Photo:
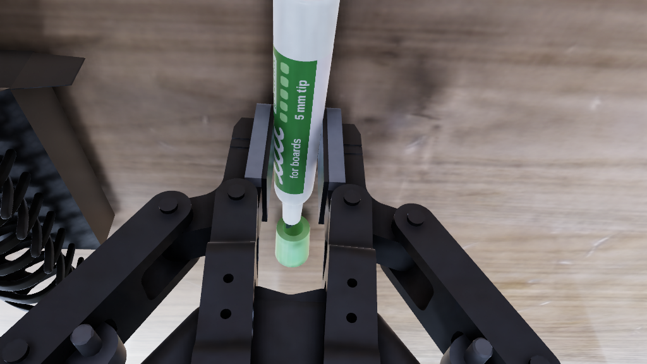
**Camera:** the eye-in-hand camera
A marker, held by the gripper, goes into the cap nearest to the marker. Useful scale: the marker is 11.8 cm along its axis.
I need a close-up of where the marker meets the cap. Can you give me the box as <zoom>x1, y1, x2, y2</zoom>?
<zoom>240, 160, 340, 260</zoom>
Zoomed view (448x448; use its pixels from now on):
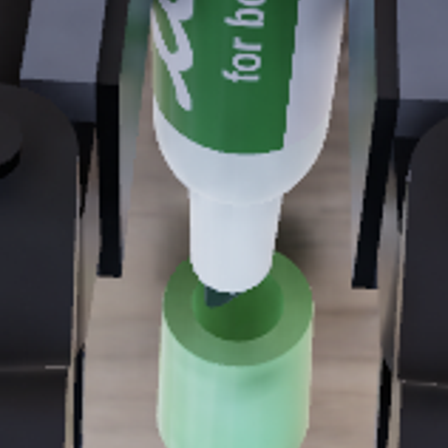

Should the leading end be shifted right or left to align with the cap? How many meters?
right, 0.0018 m

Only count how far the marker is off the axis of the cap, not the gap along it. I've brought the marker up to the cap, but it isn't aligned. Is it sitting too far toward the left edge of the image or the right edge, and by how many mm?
The left edge, 1.8 mm

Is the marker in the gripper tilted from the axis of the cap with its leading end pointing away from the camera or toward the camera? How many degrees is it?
away, 0.4 degrees

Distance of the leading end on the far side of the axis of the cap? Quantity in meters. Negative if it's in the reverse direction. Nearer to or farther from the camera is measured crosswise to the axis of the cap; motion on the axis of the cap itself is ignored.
-0.0018

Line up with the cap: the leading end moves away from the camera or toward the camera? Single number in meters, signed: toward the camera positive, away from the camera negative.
-0.0018

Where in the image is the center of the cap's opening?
(238, 302)

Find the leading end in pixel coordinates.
(220, 300)

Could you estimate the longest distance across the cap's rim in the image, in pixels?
92 px

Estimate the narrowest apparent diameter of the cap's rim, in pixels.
76 px

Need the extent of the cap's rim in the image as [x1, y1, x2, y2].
[192, 264, 283, 341]

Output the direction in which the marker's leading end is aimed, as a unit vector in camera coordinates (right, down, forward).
[-0.09, 0.62, 0.78]

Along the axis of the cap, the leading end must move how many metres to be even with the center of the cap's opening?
0.0030 m

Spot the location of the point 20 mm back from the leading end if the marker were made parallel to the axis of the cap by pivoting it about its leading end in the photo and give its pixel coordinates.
(224, 183)

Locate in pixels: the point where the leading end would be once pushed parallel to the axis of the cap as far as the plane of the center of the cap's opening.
(220, 316)

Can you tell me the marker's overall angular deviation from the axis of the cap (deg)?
1.1 degrees
